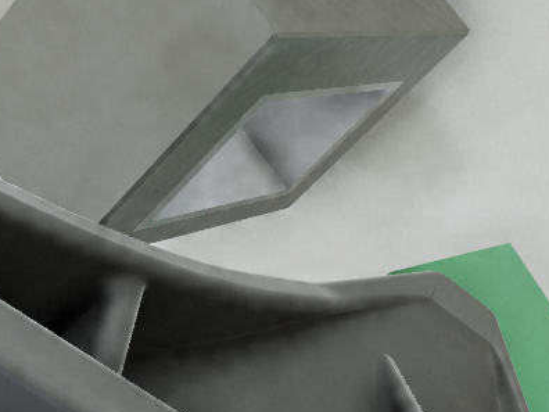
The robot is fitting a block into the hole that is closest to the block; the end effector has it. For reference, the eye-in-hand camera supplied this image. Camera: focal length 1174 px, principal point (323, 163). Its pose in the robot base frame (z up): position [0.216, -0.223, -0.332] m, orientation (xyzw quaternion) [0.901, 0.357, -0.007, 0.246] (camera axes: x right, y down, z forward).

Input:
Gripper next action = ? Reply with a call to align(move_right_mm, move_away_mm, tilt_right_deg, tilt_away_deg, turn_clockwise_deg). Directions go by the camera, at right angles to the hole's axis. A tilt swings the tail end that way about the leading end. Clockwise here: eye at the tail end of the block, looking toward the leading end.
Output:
align(-0.4, 15.4, 5, 2, 0)
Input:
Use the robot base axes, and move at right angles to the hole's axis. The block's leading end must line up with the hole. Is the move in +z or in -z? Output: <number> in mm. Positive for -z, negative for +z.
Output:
12
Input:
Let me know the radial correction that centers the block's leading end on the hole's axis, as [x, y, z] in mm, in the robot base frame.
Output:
[5.9, -7.8, -11.9]
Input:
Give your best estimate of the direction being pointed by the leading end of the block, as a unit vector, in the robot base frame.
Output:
[-0.86, 0.06, -0.51]
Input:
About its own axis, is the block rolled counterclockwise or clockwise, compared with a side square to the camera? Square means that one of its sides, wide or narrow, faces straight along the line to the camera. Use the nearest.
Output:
counterclockwise
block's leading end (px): (393, 302)
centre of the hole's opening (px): (277, 151)
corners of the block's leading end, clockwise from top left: (262, 370), (390, 271), (510, 242), (395, 326)
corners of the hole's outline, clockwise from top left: (265, 102), (390, 88), (287, 189), (150, 221)
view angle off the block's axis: 81°
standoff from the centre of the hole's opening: 34 mm
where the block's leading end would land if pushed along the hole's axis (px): (263, 128)
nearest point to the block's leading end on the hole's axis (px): (398, 312)
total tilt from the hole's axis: 6°
